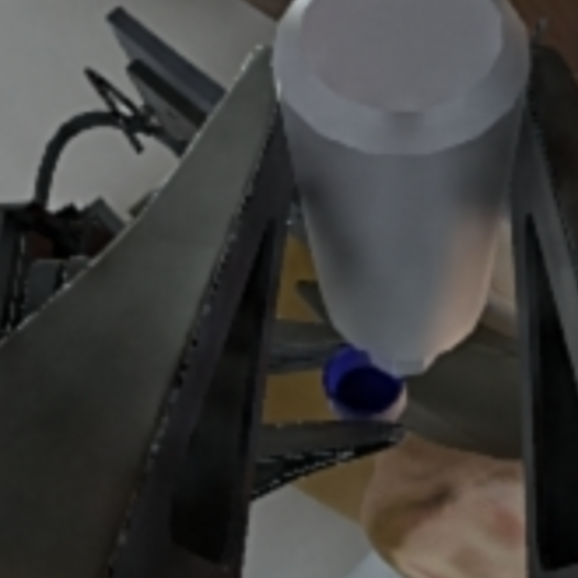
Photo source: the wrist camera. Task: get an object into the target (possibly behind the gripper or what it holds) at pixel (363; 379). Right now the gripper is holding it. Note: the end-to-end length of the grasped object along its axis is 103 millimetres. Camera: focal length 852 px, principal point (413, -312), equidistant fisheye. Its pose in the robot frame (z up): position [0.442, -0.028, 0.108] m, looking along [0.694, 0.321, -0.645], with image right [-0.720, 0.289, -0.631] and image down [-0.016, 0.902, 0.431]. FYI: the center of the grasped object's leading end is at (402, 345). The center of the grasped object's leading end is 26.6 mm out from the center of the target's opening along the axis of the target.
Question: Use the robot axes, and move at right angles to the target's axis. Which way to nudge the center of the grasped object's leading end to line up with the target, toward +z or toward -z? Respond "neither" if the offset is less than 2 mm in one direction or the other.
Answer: +z

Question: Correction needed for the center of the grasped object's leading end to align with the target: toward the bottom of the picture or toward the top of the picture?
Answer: down

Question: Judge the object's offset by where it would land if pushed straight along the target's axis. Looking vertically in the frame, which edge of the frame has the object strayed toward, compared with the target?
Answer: The top edge

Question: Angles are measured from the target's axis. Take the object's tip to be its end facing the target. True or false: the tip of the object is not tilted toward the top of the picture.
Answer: True

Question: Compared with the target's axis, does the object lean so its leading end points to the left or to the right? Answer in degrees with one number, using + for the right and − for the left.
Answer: 0

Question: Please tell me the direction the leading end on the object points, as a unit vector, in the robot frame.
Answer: [0.32, 0.95, 0.08]

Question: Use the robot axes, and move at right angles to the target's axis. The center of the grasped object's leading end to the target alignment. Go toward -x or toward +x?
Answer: +x
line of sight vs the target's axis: 12 deg
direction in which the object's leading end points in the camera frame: [0.00, 0.88, 0.47]
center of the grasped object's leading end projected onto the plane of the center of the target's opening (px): (402, 373)
